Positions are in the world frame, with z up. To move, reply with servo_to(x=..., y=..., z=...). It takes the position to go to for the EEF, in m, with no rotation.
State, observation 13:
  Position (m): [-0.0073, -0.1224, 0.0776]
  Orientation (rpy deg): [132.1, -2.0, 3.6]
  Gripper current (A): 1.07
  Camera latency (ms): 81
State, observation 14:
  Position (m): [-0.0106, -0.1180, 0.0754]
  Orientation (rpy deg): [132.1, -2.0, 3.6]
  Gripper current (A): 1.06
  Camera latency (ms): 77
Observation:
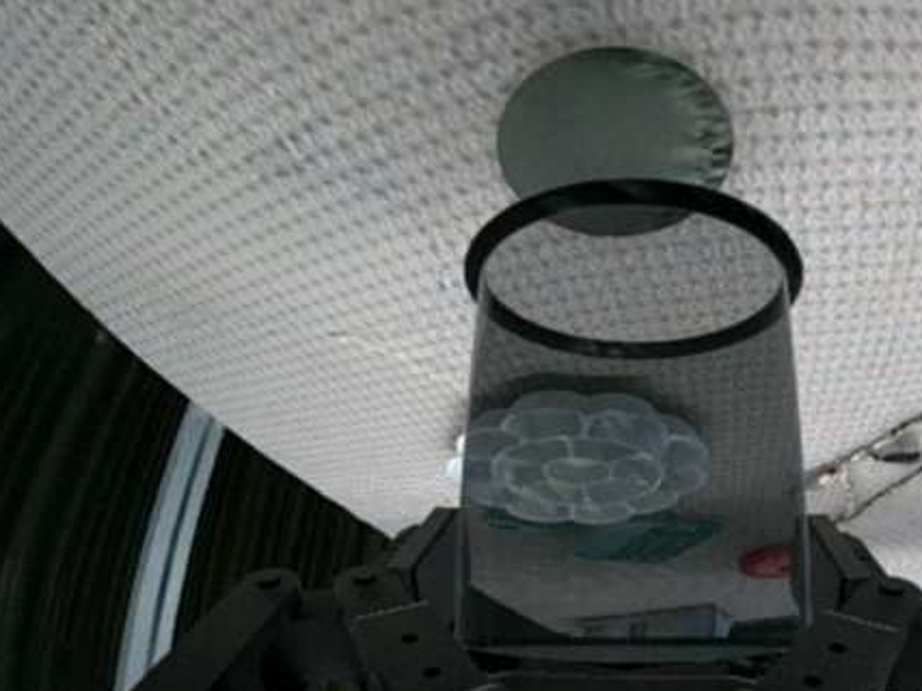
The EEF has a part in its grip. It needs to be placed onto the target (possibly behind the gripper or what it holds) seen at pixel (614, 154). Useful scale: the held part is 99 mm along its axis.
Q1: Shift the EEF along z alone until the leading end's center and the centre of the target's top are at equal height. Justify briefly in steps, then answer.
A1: Now at [-0.0106, -0.1180, 0.0754]
Move by [0.0000, 0.0000, -0.0519]
x: -0.0106 + 0.0000 = -0.0106
y: -0.1180 + 0.0000 = -0.1180
z: 0.0754 - 0.0519 = 0.0235
Answer: servo_to(x=-0.0106, y=-0.1180, z=0.0235)
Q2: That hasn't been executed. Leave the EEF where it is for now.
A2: servo_to(x=-0.0106, y=-0.1180, z=0.0754)
